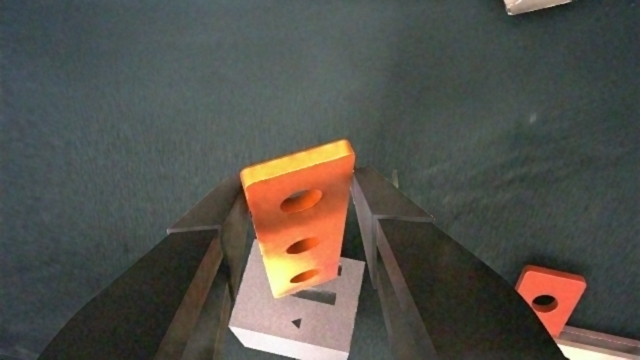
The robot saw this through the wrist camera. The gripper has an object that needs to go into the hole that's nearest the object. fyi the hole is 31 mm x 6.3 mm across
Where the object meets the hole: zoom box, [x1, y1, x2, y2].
[200, 160, 370, 330]
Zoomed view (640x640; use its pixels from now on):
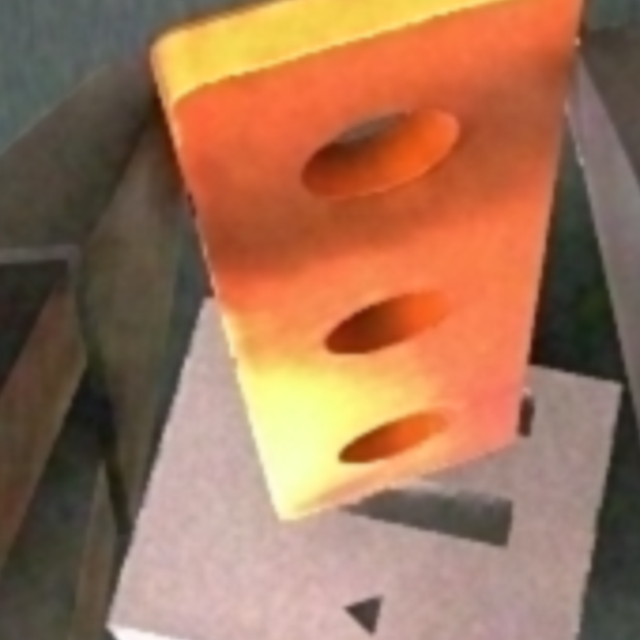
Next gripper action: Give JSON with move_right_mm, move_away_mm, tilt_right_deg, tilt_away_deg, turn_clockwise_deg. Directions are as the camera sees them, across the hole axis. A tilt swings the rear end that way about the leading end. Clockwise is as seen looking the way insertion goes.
{"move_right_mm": -0.4, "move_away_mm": 0.3, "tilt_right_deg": -1, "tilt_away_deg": 0, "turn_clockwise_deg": 32}
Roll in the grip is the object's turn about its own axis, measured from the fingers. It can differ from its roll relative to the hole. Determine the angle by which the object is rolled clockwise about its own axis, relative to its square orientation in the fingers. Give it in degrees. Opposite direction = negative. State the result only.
-17.5
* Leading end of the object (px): [392, 463]
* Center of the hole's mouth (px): [393, 498]
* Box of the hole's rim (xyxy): [270, 449, 516, 548]
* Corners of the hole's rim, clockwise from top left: [282, 449], [516, 500], [506, 548], [270, 496]
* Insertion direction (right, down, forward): [0.00, 0.47, 0.88]
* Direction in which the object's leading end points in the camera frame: [-0.02, 0.48, 0.88]
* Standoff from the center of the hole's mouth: 16.7 mm
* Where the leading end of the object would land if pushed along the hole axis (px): [396, 500]
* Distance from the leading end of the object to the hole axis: 0.5 mm
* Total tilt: 0.9°
